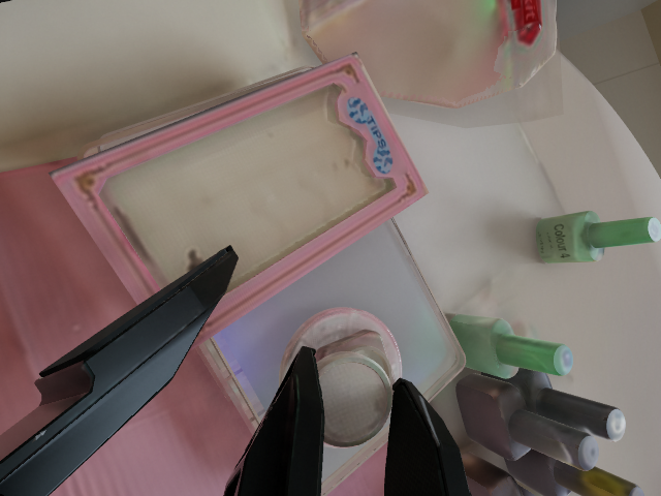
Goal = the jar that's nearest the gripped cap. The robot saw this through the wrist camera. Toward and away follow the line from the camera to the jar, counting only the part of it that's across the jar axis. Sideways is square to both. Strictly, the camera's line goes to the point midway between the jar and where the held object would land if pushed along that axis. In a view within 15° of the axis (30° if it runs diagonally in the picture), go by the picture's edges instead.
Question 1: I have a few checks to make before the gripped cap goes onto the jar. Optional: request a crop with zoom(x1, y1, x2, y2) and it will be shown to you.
zoom(210, 256, 450, 496)
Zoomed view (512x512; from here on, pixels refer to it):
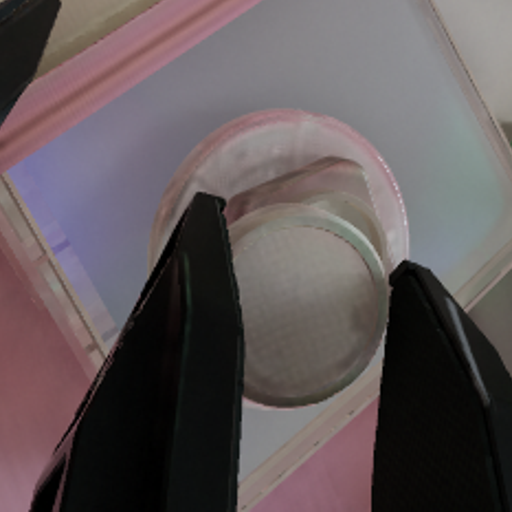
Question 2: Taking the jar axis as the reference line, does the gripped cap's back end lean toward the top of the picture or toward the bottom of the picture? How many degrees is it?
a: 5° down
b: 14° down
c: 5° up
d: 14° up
a
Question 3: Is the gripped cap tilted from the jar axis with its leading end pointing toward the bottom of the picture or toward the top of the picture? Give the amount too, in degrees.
Up, 5°
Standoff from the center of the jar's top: 18 mm
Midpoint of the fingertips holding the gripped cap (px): (309,241)
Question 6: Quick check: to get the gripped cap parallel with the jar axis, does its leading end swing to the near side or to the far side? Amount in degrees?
Near side, 7°
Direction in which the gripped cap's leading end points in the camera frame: [-0.27, 0.08, 0.96]
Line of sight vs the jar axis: 32°
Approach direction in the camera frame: [-0.40, 0.08, 0.91]
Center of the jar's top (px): (330,258)
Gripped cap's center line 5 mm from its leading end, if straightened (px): (299,307)
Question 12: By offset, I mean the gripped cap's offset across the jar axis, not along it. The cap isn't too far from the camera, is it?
No, it isn't.
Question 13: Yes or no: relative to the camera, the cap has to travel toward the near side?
No
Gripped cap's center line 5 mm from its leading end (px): (294,307)
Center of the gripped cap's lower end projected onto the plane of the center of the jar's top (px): (242,270)
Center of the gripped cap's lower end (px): (285,298)
